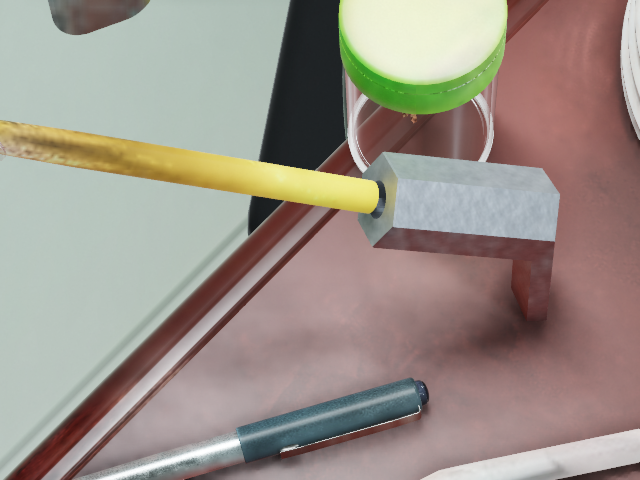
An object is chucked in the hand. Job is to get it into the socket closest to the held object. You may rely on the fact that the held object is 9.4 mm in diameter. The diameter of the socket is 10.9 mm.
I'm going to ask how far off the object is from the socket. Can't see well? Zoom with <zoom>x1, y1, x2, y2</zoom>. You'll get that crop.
<zoom>240, 130, 390, 280</zoom>
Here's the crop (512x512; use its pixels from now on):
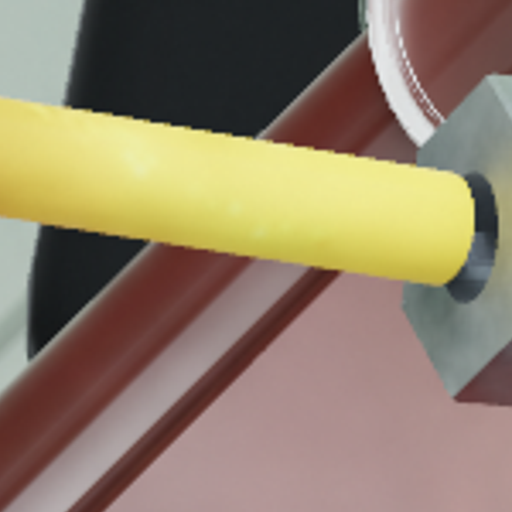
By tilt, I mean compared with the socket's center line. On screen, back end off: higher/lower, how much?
Higher, 3.2°
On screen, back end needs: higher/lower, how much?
Lower, 3.2°
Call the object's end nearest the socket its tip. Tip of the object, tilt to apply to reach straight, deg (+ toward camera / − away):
8.1°
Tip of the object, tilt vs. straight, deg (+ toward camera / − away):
-8.1°
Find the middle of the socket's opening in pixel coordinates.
(468, 237)
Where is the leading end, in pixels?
(441, 228)
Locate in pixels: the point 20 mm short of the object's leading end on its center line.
(238, 195)
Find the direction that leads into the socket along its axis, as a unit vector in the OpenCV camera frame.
[0.91, 0.08, 0.41]
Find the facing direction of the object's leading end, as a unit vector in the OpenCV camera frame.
[0.83, 0.12, 0.54]
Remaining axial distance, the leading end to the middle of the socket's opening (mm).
3 mm
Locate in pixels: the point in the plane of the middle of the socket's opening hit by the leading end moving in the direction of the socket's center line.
(470, 231)
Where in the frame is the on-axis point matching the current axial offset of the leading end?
(439, 234)
